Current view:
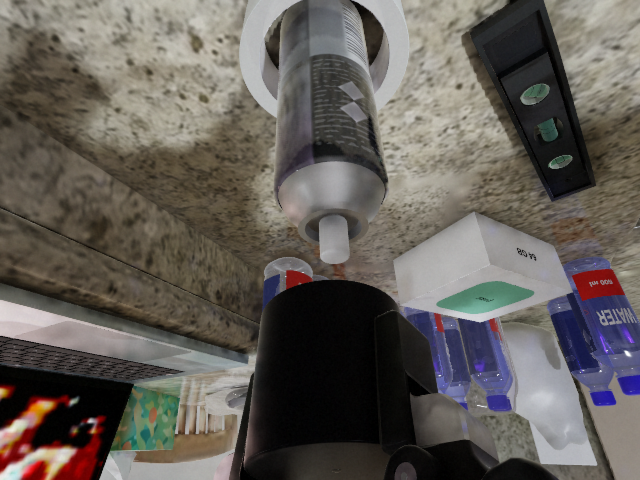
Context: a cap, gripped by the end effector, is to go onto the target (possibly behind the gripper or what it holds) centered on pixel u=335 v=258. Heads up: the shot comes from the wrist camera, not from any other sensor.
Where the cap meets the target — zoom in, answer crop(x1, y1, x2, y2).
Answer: crop(180, 200, 460, 480)
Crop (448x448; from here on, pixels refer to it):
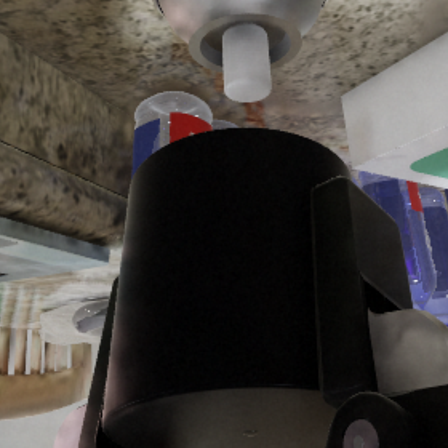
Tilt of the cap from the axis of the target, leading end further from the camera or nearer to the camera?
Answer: Further
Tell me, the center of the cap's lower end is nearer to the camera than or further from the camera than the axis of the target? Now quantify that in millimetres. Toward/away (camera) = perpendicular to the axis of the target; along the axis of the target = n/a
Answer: 2.1 mm further
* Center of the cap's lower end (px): (241, 196)
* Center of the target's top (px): (248, 93)
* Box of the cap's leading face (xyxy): [129, 126, 352, 249]
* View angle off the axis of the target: 63°
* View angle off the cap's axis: 58°
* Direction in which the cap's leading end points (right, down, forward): [-0.01, -0.70, 0.71]
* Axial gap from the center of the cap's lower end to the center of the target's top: 25.5 mm
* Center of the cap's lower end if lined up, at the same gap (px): (254, 192)
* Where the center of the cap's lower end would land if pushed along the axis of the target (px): (236, 98)
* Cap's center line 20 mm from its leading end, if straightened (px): (245, 287)
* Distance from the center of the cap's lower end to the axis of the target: 3.7 mm
